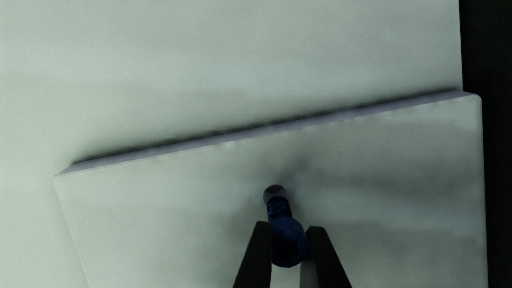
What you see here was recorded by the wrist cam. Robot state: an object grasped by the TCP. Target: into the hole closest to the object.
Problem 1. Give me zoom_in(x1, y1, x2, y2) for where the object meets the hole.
zoom_in(250, 140, 350, 240)
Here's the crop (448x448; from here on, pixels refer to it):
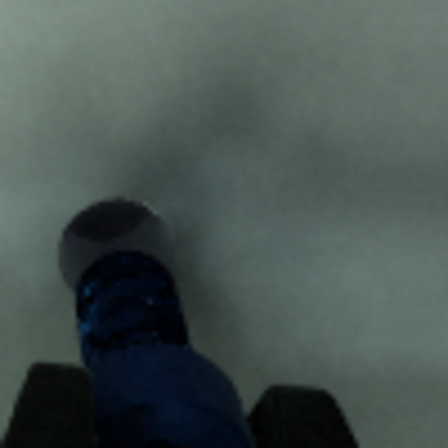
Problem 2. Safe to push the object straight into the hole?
No. Shift the object 3 mm towards the camera. Then push it straight in.
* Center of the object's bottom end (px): (124, 294)
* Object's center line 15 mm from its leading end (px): (143, 385)
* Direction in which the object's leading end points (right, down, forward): [-0.03, -0.28, 0.96]
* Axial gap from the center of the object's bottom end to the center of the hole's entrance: 0 mm
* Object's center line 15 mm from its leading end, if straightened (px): (144, 379)
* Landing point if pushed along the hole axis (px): (124, 293)
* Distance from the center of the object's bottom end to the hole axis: 3 mm
